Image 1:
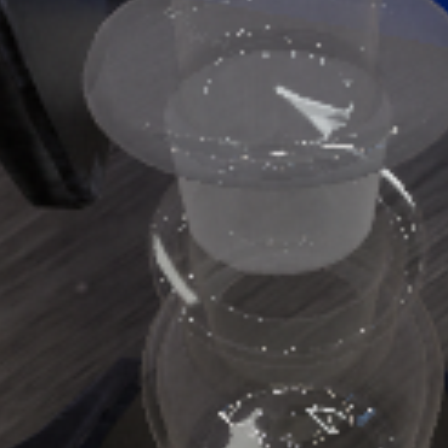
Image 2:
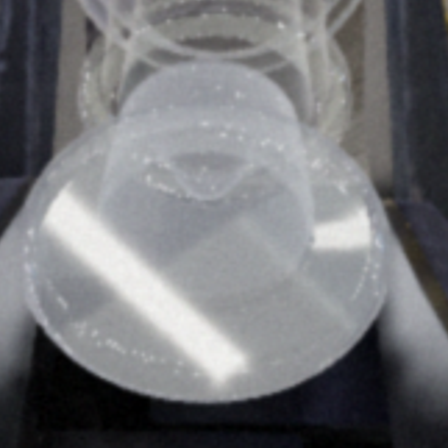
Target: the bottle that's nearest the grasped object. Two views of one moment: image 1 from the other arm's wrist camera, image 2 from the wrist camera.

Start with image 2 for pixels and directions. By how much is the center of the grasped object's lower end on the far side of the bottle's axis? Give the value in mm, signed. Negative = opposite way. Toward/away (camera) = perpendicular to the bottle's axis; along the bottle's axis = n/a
-0.4
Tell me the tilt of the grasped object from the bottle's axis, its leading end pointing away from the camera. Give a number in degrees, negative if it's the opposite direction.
+9
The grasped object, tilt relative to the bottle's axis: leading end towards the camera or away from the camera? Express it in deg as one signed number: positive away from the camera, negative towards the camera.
+9
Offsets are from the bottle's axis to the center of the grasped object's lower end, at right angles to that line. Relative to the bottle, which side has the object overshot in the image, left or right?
Left
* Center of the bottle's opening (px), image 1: (287, 232)
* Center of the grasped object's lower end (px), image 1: (280, 208)
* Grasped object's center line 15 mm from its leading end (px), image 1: (278, 100)
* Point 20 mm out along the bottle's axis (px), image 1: (283, 111)
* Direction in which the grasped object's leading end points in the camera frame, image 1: [-0.03, 0.71, 0.70]
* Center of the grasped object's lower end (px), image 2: (208, 134)
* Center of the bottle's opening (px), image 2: (214, 111)
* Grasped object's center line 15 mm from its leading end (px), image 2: (205, 222)
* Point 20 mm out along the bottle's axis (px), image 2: (212, 249)
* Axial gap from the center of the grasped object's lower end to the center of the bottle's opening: 4.0 mm
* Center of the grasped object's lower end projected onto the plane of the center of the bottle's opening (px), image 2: (209, 109)
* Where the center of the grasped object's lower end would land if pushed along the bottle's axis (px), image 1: (281, 229)
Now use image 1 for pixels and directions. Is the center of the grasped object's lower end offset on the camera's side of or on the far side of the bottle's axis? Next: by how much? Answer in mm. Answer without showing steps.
0.5 mm to the far side
